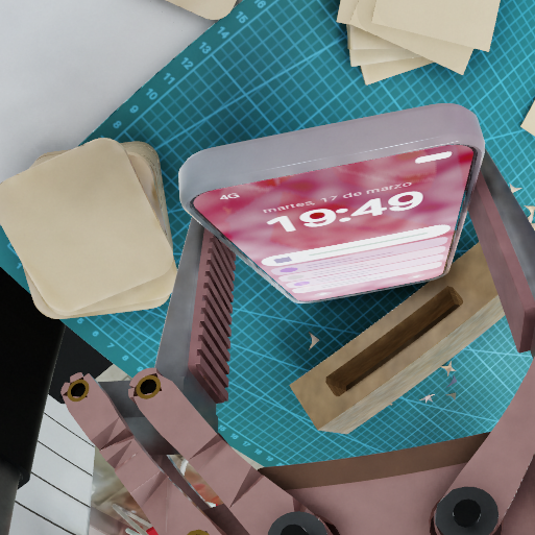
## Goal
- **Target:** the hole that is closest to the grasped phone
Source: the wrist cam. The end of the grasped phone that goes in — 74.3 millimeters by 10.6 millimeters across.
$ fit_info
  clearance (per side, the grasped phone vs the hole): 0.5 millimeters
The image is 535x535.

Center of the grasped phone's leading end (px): [369, 282]
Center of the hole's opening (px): [394, 342]
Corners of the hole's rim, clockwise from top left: [323, 378], [450, 284], [465, 301], [336, 398]
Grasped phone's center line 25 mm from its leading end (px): [365, 271]
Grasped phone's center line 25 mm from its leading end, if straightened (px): [355, 265]
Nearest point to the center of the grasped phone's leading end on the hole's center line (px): [390, 338]
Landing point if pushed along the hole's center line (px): [373, 286]
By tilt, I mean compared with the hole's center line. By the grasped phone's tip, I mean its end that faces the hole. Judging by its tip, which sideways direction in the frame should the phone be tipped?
Right
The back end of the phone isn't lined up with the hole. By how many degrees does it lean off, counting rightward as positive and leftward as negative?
+10.3°
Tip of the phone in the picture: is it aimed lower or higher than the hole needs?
higher
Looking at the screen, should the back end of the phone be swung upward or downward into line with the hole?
upward
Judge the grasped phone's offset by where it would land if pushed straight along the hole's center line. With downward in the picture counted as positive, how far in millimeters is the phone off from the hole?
-28 mm
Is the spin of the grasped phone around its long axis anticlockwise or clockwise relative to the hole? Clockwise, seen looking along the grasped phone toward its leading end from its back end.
Clockwise
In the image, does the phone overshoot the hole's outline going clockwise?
Yes.
